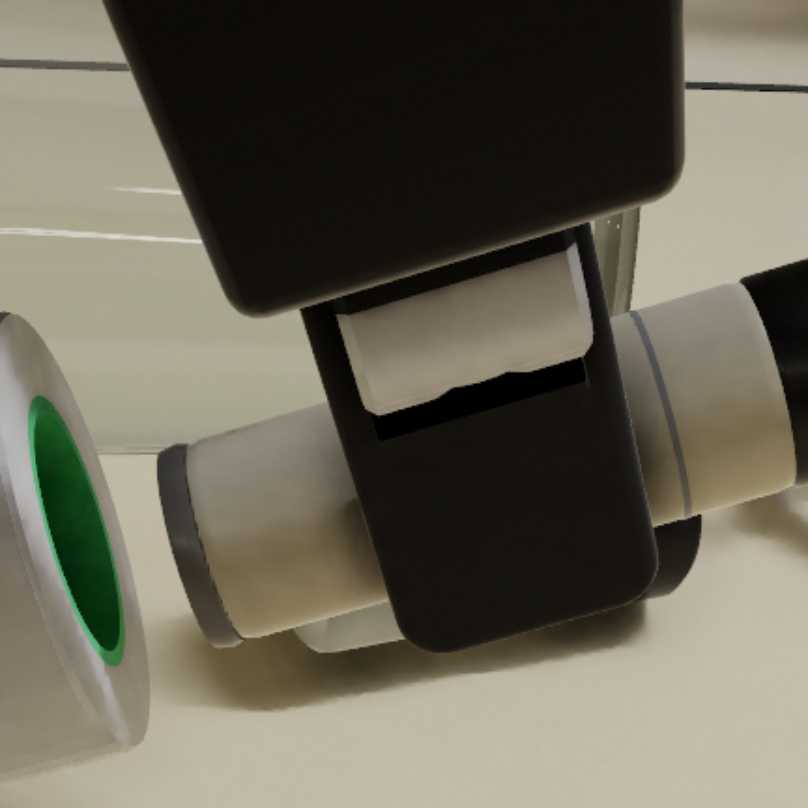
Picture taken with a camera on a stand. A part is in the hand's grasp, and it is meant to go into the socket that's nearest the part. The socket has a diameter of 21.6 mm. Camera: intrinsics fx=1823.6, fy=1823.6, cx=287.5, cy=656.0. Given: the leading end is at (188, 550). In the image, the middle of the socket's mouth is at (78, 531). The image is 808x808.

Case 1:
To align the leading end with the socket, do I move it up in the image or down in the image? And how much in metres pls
Up, 0.0041 m

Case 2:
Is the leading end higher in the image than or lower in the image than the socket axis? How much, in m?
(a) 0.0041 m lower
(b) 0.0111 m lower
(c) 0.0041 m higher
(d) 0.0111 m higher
a

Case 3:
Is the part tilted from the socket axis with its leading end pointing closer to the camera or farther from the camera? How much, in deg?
Farther, 1 degree
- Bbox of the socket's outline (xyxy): [34, 411, 119, 651]
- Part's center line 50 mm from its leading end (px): (752, 388)
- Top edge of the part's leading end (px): (158, 449)
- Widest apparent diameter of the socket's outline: 249 px
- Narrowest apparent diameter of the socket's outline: 52 px
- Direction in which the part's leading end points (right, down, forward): [-0.96, 0.26, 0.13]
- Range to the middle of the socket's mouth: 16.0 cm
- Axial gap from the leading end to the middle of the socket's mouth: 0.0085 m
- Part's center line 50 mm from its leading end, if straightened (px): (752, 393)
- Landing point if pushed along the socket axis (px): (95, 575)
